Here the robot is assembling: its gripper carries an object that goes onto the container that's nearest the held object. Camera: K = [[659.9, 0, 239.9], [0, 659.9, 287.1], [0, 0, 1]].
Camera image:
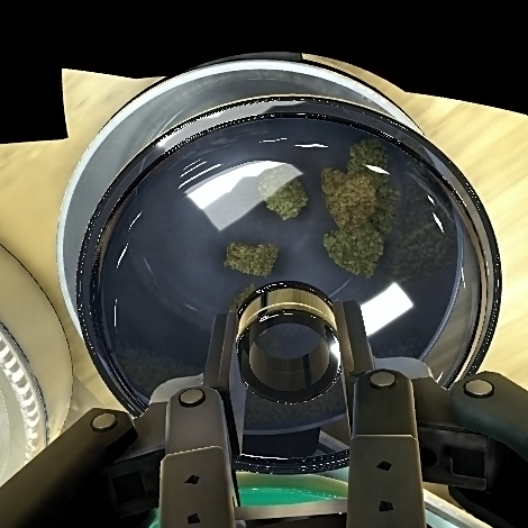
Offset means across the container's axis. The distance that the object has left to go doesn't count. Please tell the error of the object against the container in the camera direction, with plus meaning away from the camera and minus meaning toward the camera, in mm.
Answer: +7 mm
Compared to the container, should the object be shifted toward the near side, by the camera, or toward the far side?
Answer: Toward the near side, 7 mm.
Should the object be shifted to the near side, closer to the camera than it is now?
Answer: Yes
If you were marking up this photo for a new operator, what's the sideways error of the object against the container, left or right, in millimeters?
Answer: Right, 8 mm
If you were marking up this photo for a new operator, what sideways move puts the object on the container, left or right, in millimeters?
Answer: Left, 8 mm
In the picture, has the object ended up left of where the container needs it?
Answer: No
